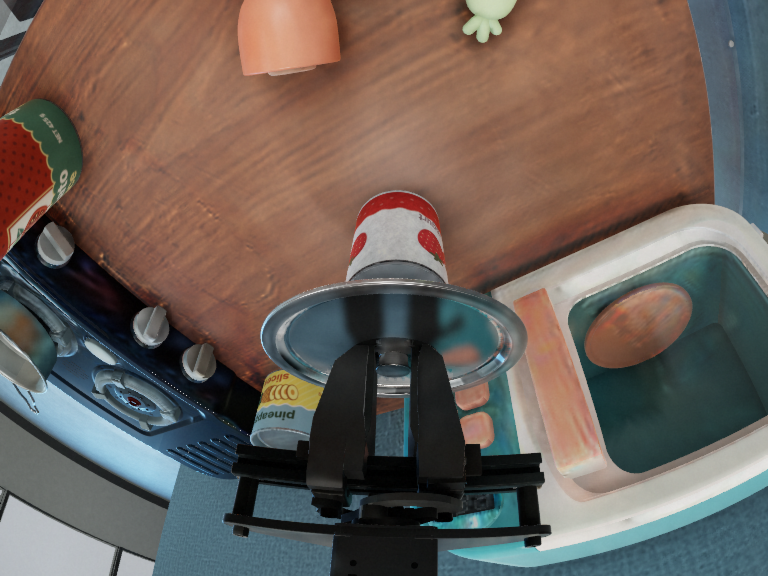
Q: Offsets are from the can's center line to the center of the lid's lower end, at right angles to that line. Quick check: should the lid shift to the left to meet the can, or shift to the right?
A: It should shift to the right.
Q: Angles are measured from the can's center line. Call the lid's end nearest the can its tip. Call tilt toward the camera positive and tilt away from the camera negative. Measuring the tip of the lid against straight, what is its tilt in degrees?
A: +13°
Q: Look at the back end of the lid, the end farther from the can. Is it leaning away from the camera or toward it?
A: Away
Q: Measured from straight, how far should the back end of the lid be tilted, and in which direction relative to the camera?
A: 13°, toward the camera
